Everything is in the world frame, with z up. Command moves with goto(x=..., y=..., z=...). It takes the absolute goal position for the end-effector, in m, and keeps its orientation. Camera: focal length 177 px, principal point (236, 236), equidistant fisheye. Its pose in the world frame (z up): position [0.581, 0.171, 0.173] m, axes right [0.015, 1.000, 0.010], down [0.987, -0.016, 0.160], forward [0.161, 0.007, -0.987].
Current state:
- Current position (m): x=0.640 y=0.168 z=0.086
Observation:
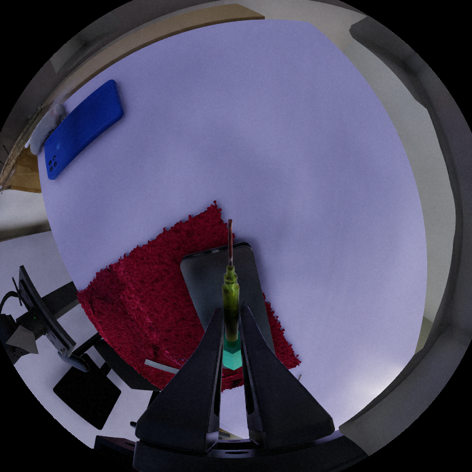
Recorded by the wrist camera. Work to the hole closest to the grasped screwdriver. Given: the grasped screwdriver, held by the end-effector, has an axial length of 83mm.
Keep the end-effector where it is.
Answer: goto(x=0.640, y=0.168, z=0.086)
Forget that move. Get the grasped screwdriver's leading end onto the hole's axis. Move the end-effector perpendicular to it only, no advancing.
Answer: goto(x=0.639, y=0.168, z=0.084)
